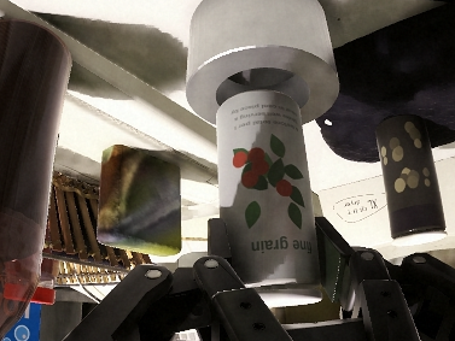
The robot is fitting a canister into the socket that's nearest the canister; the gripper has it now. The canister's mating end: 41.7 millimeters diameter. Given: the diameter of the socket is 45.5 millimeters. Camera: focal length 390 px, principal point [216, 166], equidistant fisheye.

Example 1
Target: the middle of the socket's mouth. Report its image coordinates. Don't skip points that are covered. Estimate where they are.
[263, 96]

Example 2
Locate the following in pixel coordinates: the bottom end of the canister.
[258, 111]

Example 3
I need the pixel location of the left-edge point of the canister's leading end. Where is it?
[217, 114]

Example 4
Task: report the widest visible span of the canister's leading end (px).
81 px

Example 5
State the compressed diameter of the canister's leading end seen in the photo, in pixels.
44 px

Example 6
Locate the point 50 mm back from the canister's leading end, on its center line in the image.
[264, 208]

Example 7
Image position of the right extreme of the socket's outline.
[310, 94]

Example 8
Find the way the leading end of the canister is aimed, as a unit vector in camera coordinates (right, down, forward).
[-0.01, -0.91, 0.41]

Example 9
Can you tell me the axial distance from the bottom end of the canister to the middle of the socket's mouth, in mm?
3.4 mm

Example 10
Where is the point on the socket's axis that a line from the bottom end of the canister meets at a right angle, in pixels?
[263, 102]

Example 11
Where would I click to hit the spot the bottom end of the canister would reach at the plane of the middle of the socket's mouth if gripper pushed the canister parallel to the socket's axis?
[257, 106]

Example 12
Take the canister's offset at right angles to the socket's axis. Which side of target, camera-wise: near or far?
Far.

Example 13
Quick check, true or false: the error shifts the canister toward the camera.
False

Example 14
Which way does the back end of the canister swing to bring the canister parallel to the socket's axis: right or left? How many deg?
left, 1.2°
